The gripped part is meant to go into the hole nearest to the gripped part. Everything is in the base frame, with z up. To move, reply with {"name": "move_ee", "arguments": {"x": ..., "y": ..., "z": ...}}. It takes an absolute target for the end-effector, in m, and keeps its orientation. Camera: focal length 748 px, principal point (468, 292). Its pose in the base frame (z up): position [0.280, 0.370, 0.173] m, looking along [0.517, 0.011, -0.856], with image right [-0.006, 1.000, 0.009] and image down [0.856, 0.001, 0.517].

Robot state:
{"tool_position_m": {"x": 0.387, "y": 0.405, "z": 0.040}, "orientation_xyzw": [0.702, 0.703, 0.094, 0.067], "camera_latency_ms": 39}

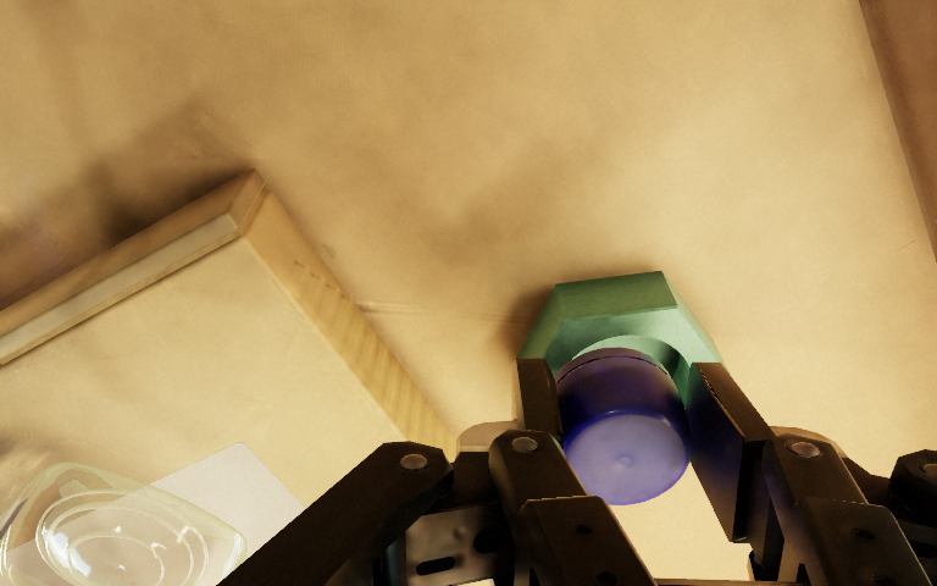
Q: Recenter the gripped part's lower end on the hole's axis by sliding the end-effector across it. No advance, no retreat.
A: {"name": "move_ee", "arguments": {"x": 0.396, "y": 0.412, "z": 0.040}}
